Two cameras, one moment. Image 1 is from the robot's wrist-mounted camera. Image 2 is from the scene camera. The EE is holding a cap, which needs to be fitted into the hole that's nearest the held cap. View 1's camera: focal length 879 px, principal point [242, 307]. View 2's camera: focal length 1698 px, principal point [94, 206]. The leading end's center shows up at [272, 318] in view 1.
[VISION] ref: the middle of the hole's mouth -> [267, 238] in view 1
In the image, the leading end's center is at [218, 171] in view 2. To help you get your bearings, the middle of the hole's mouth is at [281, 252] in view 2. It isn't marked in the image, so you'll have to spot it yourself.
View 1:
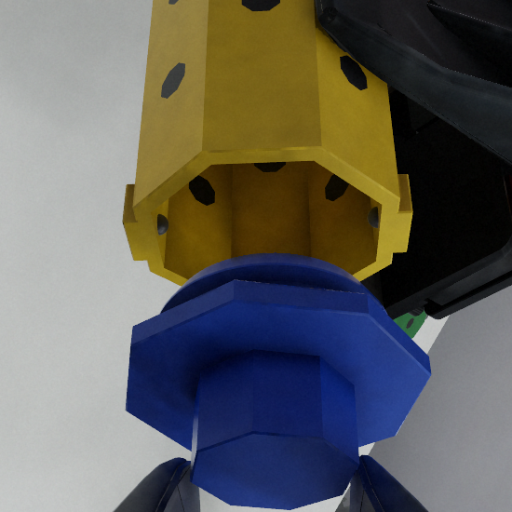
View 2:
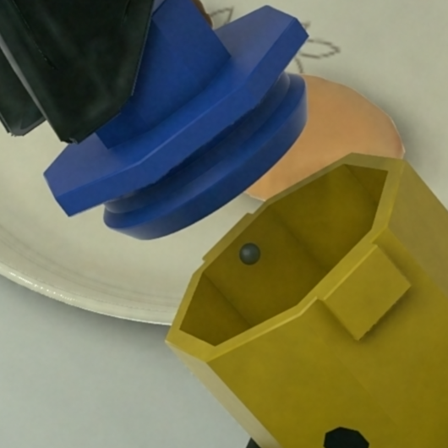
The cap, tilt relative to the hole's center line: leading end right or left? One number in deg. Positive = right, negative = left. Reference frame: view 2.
-4

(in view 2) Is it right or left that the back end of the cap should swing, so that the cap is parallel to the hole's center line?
Left

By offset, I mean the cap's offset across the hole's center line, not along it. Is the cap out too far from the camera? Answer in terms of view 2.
No

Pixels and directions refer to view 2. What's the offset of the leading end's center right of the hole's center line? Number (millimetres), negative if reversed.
0.8

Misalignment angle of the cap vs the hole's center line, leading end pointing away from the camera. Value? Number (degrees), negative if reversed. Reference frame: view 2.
-1

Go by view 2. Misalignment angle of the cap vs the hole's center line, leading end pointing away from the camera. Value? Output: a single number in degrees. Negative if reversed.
-1
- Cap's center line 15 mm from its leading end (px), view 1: [272, 394]
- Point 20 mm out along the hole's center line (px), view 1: [267, 333]
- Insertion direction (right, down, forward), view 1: [0.01, -0.84, 0.54]
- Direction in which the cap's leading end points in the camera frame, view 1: [0.02, -0.79, 0.61]
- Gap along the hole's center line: 17.6 mm
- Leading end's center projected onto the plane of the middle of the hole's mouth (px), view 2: [286, 249]
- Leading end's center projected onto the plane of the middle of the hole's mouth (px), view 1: [271, 235]

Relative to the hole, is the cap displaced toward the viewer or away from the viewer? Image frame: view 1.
Toward the viewer

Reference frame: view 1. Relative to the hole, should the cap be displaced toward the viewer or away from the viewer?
Away from the viewer

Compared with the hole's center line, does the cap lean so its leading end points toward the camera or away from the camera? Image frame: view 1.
Away

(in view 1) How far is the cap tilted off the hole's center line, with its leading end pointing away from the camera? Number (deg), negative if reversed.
5

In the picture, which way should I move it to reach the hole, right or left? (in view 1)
left

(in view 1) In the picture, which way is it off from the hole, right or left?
right
